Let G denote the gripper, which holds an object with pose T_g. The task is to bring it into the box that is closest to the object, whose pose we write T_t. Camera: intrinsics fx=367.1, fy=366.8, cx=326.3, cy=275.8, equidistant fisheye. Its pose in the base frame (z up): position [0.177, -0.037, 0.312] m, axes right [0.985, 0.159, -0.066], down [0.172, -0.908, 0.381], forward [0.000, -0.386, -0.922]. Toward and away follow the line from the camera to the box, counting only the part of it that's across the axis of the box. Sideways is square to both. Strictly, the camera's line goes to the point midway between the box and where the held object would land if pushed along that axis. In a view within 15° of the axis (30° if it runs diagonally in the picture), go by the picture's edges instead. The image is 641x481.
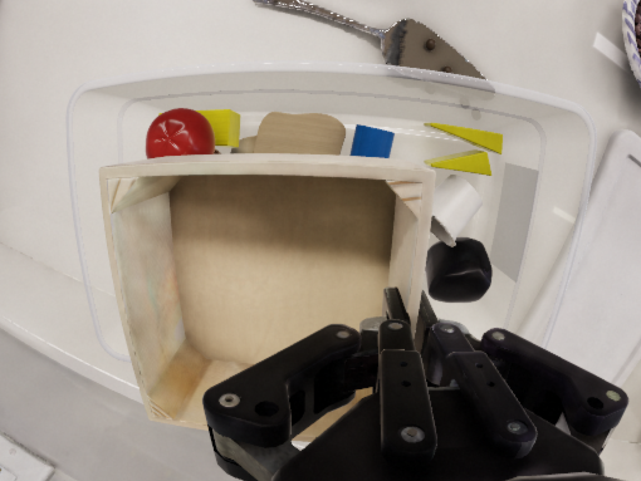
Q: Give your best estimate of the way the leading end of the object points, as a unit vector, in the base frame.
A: [-0.02, -0.01, -1.00]
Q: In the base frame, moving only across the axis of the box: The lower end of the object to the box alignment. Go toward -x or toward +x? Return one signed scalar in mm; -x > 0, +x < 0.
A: -15.3
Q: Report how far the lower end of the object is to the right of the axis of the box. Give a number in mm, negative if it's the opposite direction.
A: -10.7
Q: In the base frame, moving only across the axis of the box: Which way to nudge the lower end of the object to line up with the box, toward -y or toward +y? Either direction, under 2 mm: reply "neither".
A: +y
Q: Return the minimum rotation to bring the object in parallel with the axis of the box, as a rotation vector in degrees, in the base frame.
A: [0, -1, 0]
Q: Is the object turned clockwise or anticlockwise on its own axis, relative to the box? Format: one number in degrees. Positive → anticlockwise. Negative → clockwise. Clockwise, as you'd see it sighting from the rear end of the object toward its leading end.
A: 1
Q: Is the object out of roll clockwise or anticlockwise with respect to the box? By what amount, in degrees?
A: anticlockwise, 1°
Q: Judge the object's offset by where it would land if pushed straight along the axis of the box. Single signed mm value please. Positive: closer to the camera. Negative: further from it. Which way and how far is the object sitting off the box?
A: -19.8
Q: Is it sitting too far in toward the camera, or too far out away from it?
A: Too far out away from it
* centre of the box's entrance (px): (311, 246)
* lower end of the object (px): (279, 272)
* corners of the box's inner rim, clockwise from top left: (72, 93), (592, 117), (524, 389), (106, 351)
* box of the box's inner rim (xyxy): [72, 93, 592, 389]
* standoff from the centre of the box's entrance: 5.9 mm
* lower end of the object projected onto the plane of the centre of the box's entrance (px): (281, 268)
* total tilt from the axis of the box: 1°
